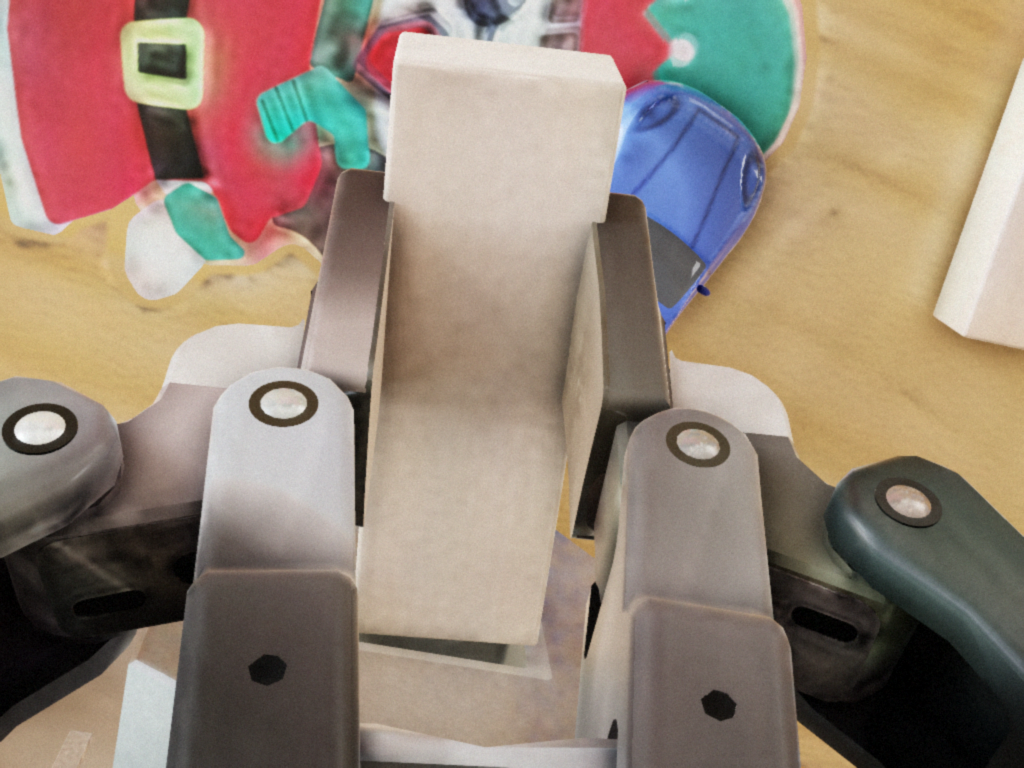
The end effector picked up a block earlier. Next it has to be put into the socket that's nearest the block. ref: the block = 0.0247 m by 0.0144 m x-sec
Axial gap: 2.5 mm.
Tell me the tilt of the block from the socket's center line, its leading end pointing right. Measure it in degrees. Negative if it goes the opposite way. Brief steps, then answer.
Leading end at (445,607)
50 mm back along its center line: (485,271)
If it were straight, that would be at (528,259)
The difference has a component of 39.3 px left
At about 8.19 px/mm, that's 39.3 / 8.19 = 4.8 mm
Its back end leans asin(4.8 / 50) = 6° that way, so its leading end points right
Answer: 6
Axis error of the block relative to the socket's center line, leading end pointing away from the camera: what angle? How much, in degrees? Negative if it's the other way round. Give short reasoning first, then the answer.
If it were straight, the block would be seen about 62° from end-on
It's seen about 52° from end-on
Its back end leans 62 - 52 = 10° towards the camera, so its leading end points away from the camera
Answer: 10
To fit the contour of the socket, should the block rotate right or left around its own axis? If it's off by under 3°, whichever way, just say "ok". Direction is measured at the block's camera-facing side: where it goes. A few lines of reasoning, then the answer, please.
Across its leading end, its midline runs from (355,600) to (534,614)
Matched to the socket, that would run from (355,601) to (534,613)
So it's rolled about 1° left
Answer: ok
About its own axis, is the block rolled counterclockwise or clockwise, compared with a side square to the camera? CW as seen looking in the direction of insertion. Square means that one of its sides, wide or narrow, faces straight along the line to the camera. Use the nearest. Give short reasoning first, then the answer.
Across its leading end, its midline runs from (355,600) to (534,614)
Square to the camera, that would run from (355,597) to (534,617)
So it's rolled about 3° counterclockwise
Answer: counterclockwise
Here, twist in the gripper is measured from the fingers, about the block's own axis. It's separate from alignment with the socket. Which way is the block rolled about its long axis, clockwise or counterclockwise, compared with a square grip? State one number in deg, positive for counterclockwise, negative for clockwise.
0
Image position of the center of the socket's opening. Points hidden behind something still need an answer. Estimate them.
(427,620)
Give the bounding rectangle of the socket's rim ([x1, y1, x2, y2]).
[325, 574, 528, 668]
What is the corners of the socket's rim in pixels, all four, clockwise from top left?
(332,574), (517,605), (528,668), (325,636)
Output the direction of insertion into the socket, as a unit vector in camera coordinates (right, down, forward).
[-0.23, 0.93, 0.30]
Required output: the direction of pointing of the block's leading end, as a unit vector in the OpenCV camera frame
[-0.12, 0.88, 0.45]
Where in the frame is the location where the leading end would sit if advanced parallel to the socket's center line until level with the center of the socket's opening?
(441,623)
